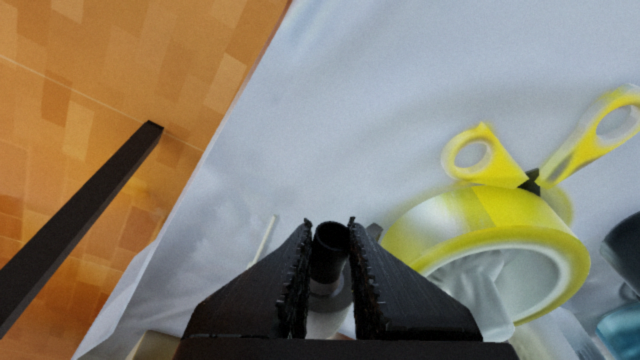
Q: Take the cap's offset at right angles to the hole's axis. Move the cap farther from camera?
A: No

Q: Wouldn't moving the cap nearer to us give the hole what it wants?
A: Yes
